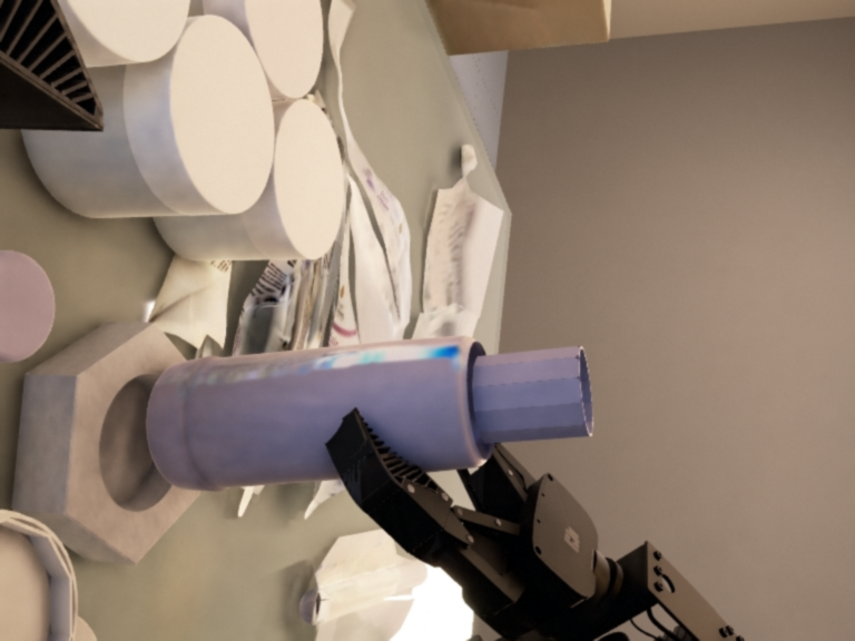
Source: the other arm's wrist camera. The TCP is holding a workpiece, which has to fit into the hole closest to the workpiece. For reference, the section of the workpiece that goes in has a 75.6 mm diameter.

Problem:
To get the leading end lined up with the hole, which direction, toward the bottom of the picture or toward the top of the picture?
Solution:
down
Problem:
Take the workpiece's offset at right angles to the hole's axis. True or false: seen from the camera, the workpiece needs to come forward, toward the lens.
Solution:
True
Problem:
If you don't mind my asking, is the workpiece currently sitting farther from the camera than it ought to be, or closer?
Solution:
farther
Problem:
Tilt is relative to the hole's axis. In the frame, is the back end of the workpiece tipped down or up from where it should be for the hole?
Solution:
up
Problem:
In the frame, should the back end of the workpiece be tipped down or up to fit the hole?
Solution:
down
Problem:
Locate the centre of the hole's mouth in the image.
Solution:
[145, 442]
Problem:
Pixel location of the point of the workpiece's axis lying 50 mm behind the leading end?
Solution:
[258, 419]
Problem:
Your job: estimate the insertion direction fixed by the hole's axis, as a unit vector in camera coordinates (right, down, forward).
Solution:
[-0.95, -0.01, 0.31]
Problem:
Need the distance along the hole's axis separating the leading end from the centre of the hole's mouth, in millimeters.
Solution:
11 mm
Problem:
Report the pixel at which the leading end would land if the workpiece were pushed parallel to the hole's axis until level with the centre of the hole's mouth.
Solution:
[164, 425]
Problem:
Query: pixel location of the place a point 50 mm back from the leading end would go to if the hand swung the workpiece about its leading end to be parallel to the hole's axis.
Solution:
[258, 430]
